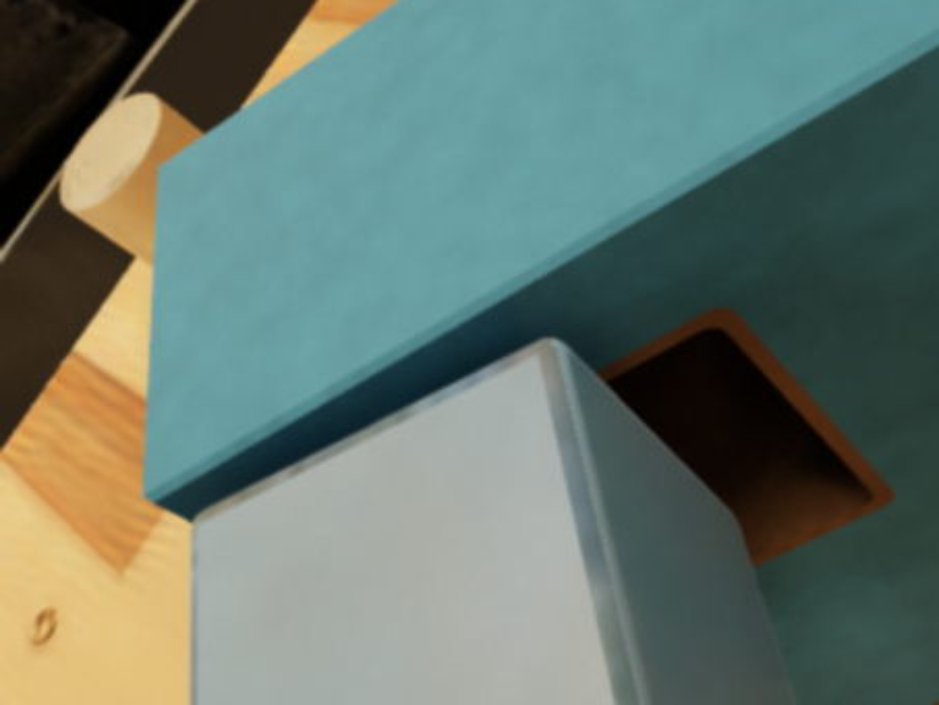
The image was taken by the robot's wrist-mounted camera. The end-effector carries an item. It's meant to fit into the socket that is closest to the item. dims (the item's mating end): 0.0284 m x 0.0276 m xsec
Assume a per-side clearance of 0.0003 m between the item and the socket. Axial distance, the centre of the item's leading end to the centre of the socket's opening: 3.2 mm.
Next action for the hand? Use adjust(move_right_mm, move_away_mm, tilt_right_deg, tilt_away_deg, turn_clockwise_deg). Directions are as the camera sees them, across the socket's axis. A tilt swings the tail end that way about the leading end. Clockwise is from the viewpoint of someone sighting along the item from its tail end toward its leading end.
adjust(11.4, 8.8, 0, -1, -3)
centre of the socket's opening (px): (639, 503)
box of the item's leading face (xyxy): [182, 320, 738, 647]
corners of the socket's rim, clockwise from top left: (372, 508), (717, 322), (878, 499), (582, 638)
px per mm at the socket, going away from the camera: 7.1
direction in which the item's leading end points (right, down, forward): [-0.16, -0.74, 0.65]
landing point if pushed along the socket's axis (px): (473, 471)
